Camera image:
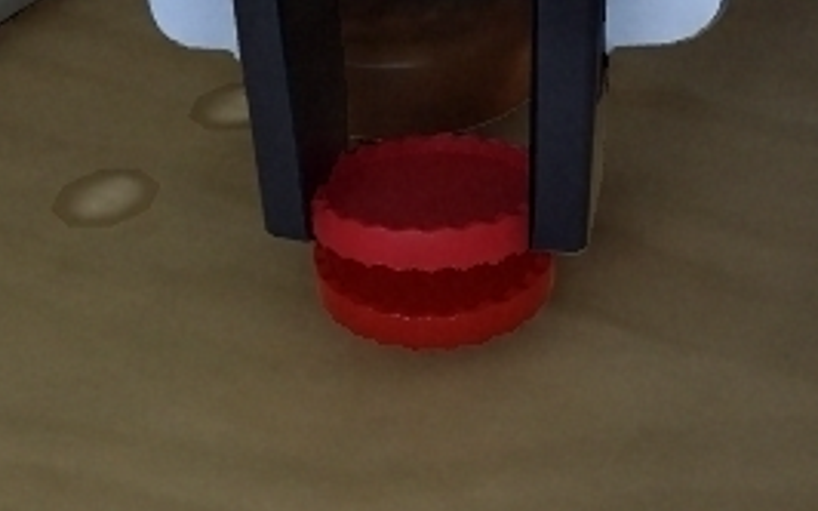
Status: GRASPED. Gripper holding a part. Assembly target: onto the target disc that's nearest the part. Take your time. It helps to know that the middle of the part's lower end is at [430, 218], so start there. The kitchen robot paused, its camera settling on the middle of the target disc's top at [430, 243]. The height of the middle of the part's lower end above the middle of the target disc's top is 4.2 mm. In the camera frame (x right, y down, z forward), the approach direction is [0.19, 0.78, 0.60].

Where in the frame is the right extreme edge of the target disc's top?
[555, 236]
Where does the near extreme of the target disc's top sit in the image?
[434, 317]
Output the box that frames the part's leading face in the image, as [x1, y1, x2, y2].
[310, 171, 556, 274]
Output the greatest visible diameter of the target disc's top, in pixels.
240 px
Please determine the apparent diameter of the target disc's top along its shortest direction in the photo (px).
134 px
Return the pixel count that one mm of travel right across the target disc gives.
7.6
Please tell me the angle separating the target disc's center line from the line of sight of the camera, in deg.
54.6 deg
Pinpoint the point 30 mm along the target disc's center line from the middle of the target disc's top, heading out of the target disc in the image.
[422, 41]
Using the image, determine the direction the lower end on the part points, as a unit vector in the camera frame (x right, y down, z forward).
[0.14, 0.87, 0.48]
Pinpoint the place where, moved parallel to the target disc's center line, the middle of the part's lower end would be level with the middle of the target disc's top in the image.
[431, 244]
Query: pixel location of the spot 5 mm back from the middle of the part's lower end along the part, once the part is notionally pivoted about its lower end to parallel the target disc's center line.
[428, 187]
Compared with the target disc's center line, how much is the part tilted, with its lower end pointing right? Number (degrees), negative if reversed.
-1.2
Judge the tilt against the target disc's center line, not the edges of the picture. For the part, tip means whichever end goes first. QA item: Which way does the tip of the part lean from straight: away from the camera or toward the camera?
The tip leans 9.0° toward the camera.
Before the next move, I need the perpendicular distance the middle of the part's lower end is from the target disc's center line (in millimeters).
0.3 mm
